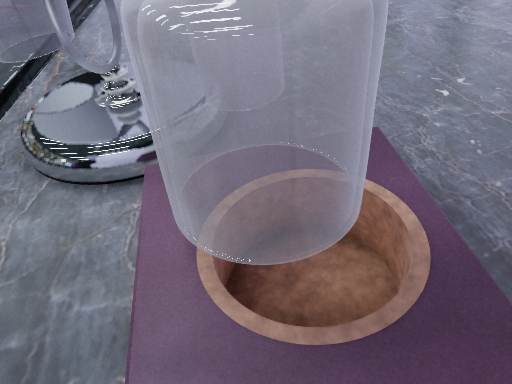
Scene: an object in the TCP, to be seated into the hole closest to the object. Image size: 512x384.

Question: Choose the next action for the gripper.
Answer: Shift the object 1.44 cm right and 1.33 cm to the near side. Then guide it straight in.
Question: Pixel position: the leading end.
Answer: x=266, y=193
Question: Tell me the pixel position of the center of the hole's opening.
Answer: x=308, y=238
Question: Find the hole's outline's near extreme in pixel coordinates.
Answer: x=318, y=327
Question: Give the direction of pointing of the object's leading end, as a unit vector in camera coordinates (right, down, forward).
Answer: [0.07, 0.77, 0.64]
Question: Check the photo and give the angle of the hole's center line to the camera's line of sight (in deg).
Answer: 43
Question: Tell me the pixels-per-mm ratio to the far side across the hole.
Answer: 2.1
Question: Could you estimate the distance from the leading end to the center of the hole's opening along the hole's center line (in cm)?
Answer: 1.07
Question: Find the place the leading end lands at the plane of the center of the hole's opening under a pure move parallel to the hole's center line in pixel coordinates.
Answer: x=268, y=214
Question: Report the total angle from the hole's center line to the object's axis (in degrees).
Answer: 2
